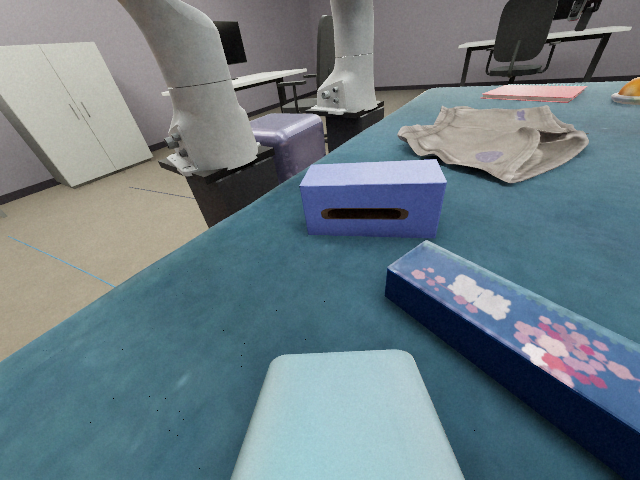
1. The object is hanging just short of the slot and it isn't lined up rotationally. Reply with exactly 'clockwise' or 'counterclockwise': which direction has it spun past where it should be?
counterclockwise

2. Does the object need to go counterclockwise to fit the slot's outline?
No

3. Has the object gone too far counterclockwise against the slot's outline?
Yes

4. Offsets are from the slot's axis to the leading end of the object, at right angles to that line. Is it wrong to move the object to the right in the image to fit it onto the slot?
No

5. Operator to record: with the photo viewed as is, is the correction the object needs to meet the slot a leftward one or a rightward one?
Rightward

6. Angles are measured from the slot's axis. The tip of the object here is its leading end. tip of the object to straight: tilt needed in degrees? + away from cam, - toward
-24°

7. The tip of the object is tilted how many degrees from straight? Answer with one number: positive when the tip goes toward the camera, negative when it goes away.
-24°

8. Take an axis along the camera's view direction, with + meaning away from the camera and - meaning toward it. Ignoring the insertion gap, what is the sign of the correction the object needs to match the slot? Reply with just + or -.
+

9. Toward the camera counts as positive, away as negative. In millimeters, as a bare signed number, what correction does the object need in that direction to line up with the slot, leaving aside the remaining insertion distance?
-14.1

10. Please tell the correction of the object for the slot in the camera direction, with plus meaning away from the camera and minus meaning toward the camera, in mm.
+14.1 mm

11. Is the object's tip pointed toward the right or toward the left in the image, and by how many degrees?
Toward the left, 7°

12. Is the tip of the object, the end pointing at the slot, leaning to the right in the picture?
No

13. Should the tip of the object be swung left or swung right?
It should be swung right.
